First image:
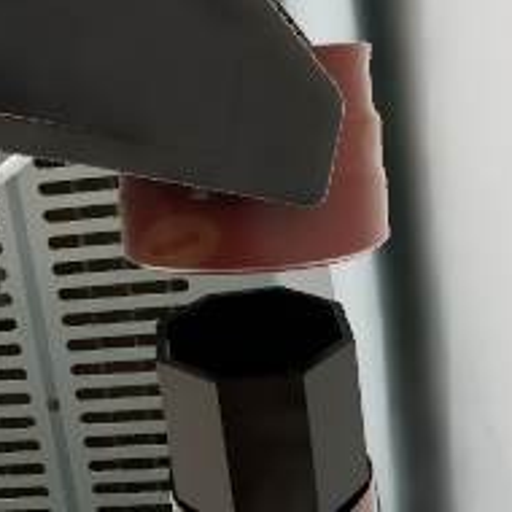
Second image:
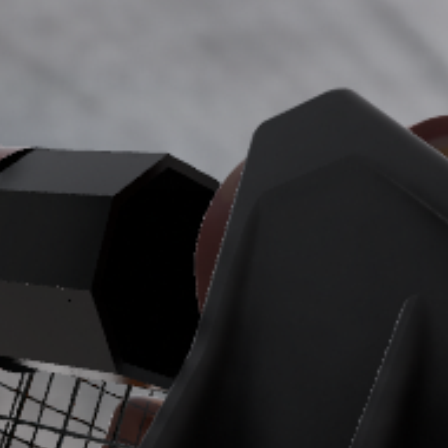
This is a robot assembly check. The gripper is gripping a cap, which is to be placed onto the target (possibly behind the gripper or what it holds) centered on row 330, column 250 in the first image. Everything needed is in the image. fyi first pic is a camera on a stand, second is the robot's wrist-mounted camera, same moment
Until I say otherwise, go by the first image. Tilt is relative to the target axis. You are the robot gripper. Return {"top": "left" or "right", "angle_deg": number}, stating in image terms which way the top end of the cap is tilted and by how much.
{"top": "right", "angle_deg": 2}
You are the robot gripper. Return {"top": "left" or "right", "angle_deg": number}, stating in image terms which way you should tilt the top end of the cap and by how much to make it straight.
{"top": "left", "angle_deg": 2}
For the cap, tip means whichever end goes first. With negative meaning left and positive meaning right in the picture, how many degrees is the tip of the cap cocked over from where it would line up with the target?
-2°
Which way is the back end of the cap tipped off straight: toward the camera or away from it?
The back end is tipped away from the camera.
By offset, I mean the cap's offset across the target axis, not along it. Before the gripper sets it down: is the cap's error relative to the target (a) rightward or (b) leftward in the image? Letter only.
a
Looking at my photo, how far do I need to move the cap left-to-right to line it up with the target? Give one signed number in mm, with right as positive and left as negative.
-2 mm
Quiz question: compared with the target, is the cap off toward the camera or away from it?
Toward it
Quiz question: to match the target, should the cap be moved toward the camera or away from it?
Away from it
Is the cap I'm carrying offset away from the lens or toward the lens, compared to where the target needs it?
It's offset toward the lens.
